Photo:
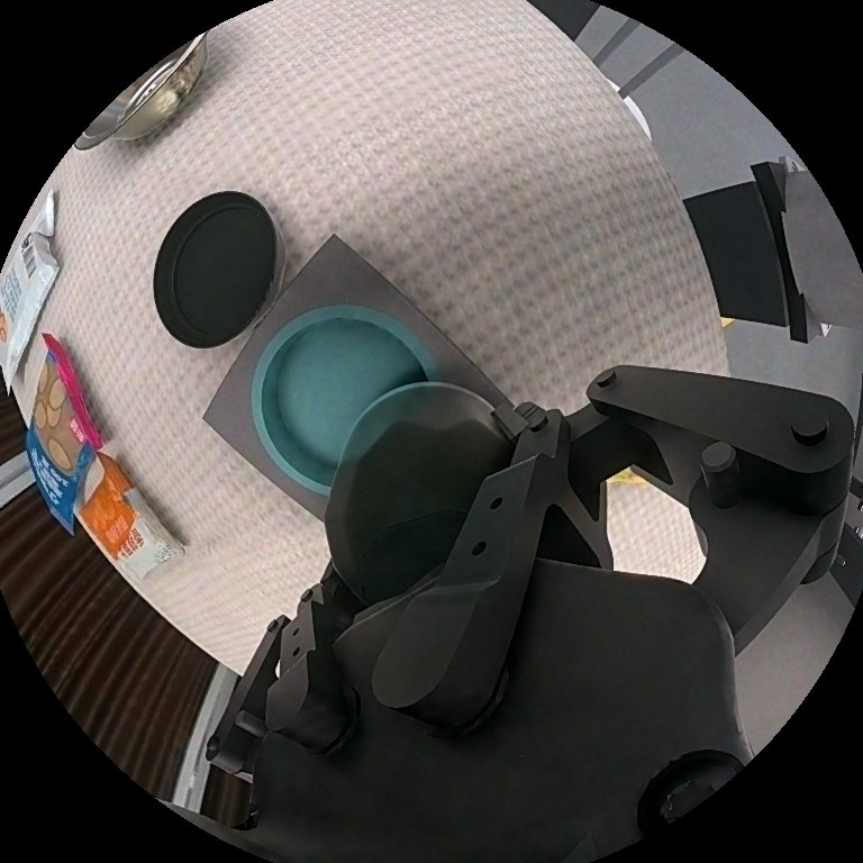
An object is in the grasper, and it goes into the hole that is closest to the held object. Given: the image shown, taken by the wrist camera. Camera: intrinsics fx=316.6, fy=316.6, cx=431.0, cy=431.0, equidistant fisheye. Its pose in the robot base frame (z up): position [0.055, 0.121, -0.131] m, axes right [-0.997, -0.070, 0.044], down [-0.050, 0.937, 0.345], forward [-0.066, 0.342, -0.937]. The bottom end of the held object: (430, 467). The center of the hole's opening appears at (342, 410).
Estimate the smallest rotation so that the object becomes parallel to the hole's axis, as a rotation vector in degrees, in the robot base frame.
[1, 1, 0]

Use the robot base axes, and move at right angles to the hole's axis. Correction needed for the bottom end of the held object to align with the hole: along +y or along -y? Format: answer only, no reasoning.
-y

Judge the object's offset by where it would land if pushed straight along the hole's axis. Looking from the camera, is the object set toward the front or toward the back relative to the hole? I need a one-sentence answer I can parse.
It is set toward the back.

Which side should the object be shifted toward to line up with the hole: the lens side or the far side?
the lens side

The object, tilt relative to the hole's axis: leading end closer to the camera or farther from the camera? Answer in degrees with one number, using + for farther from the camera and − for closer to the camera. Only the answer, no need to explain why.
-1

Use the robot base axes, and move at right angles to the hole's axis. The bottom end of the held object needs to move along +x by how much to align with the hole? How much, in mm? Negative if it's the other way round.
+39.0

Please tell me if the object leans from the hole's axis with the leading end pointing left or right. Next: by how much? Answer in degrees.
1° left

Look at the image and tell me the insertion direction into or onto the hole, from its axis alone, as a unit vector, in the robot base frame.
[0.00, 0.00, -1.00]

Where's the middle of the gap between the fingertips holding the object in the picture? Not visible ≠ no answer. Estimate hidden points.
(435, 489)

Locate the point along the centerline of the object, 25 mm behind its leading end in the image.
(434, 498)

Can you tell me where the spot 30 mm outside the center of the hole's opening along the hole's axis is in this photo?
(323, 435)

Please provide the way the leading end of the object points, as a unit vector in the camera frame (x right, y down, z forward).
[-0.06, -0.36, 0.93]

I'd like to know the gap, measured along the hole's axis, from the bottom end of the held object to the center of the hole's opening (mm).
3.8

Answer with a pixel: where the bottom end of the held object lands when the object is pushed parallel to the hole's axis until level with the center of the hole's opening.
(429, 463)

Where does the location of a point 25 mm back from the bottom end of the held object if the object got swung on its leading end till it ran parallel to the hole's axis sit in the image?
(432, 498)
